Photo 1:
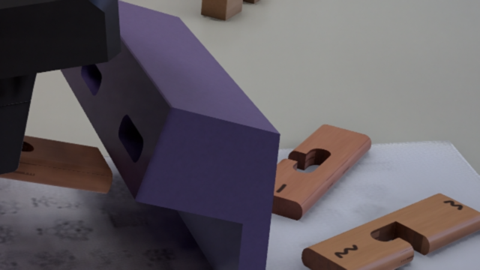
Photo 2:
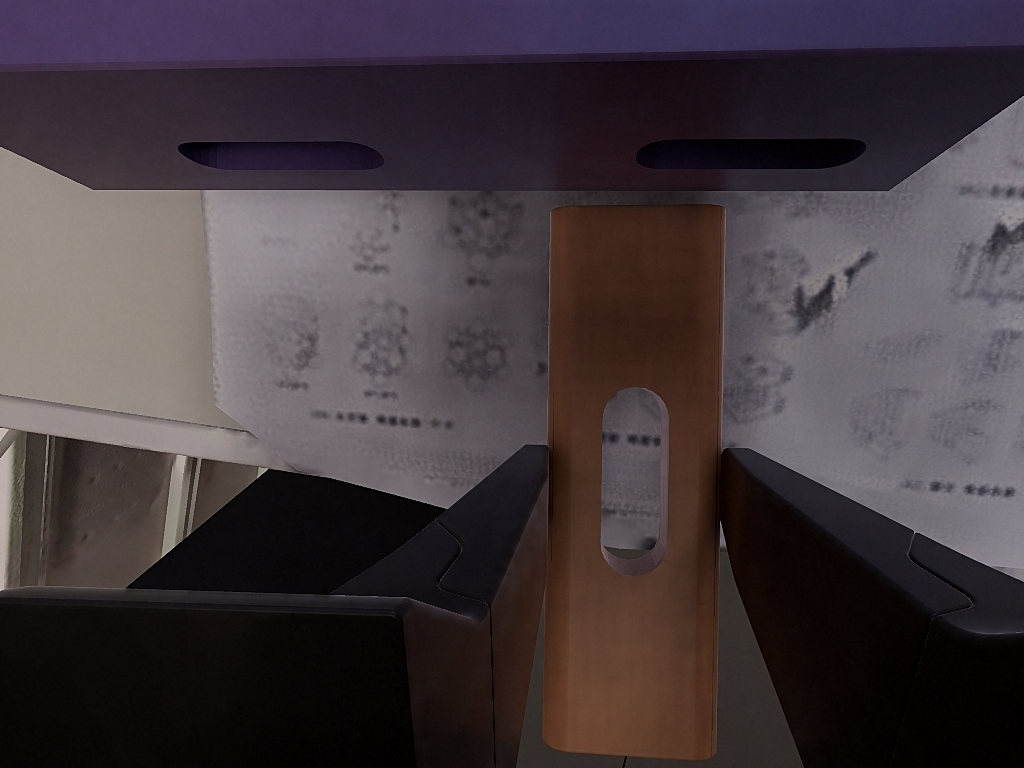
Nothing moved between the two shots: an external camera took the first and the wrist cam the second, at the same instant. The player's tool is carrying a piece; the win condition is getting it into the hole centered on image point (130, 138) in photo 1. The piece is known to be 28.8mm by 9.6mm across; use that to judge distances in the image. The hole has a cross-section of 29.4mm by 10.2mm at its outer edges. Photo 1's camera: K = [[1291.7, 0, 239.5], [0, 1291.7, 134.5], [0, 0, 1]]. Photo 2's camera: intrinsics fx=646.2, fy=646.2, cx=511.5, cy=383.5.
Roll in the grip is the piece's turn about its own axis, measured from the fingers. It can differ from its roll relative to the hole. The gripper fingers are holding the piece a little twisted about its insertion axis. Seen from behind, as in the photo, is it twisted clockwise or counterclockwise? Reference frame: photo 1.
Counterclockwise
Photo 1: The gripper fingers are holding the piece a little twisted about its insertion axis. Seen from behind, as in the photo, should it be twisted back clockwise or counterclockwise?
Clockwise
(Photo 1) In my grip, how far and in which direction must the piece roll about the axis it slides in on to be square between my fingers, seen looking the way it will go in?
2° clockwise
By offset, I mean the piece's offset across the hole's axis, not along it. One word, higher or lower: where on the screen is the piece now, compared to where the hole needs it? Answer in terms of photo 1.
lower
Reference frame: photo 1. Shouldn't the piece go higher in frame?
Yes
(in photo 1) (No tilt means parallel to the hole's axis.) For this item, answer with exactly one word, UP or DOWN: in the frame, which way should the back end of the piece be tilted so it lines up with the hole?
UP
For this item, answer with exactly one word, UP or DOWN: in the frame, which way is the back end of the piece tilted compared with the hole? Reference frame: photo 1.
DOWN
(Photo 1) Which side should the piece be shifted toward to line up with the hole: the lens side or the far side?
the lens side
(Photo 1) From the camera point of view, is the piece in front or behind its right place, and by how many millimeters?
Behind, 19.2 mm
